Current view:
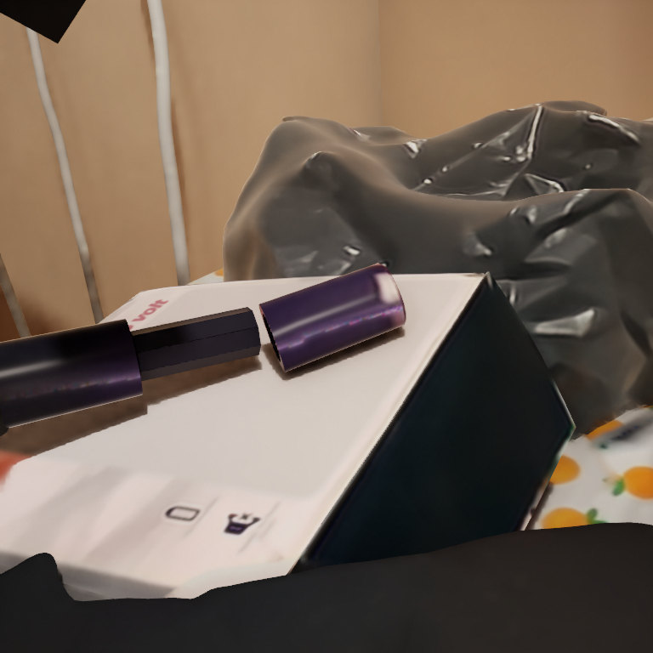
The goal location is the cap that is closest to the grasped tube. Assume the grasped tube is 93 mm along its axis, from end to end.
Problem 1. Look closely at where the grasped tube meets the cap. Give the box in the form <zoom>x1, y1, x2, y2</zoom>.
<zoom>80, 200, 340, 460</zoom>
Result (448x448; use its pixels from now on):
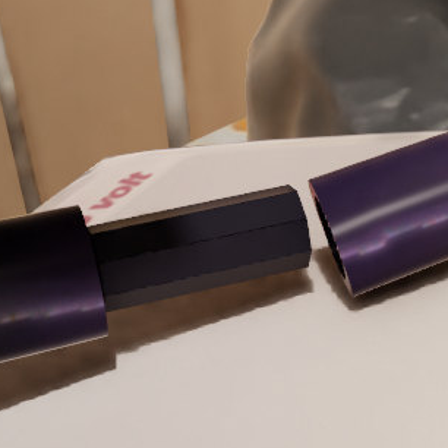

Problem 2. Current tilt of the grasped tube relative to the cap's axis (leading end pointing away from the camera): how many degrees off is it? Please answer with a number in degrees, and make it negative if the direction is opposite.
10

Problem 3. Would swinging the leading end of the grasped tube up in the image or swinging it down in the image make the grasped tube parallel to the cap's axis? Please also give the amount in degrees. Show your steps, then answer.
Leading end at (298, 225)
30 mm back along its center line: (115, 264)
If it were straight, that would be at (121, 289)
The difference has a component of 24.9 px up in the image
At about 6.33 px/mm, that's 24.9 / 6.33 = 3.9 mm
Its tail end leans asin(3.9 / 30) = 7° that way, so its leading end points down in the image
Final answer: up, 7°
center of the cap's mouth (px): (330, 237)
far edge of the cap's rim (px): (327, 238)
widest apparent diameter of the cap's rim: 90 px
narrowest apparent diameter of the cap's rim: 7 px
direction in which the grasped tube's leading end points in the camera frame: [0.93, -0.20, 0.30]
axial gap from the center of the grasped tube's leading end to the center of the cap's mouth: 3.9 mm
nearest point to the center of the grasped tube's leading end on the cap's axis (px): (307, 246)
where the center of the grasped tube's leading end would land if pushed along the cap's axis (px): (320, 217)
